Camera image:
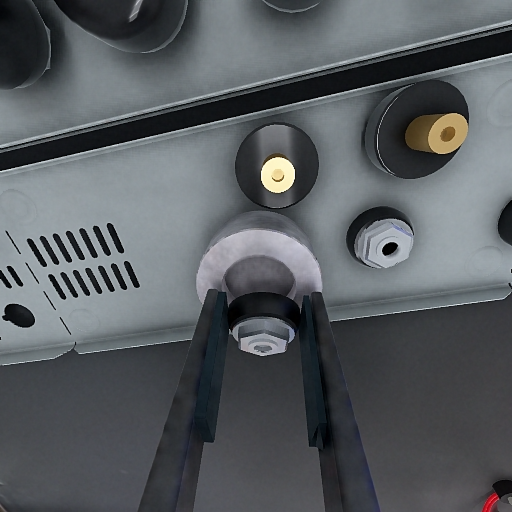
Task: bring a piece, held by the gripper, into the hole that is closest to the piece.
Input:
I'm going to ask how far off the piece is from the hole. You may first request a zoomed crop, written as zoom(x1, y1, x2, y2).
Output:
zoom(180, 210, 350, 380)
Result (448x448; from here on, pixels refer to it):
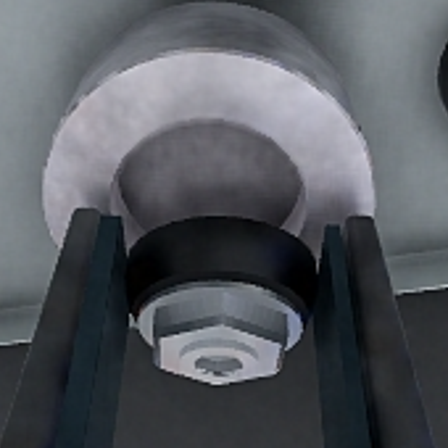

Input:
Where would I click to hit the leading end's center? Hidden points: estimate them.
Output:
(221, 272)

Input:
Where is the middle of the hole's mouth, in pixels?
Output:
(207, 207)

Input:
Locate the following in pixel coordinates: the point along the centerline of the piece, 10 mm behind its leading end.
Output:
(219, 332)

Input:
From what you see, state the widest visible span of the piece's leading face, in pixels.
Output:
192

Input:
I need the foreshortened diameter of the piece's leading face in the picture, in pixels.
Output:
102

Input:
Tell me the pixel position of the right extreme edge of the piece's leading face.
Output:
(317, 276)

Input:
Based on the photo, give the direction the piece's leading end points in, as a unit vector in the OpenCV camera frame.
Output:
[0.04, -0.73, 0.68]

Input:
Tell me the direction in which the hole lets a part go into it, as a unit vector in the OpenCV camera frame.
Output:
[0.04, -0.43, 0.90]

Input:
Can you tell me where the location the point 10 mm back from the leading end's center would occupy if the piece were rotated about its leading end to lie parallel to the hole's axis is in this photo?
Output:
(219, 315)

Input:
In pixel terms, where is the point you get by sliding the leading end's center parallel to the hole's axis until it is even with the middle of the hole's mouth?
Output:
(221, 239)

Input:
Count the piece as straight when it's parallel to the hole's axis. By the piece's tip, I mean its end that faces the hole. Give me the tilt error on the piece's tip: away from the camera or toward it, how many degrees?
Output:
Toward the camera, 21°

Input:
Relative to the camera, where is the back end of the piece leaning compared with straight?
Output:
Away from the camera

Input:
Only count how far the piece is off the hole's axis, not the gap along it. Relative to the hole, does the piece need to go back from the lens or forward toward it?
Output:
Forward toward the lens, 6.1 mm.

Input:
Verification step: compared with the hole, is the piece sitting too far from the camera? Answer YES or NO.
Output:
YES
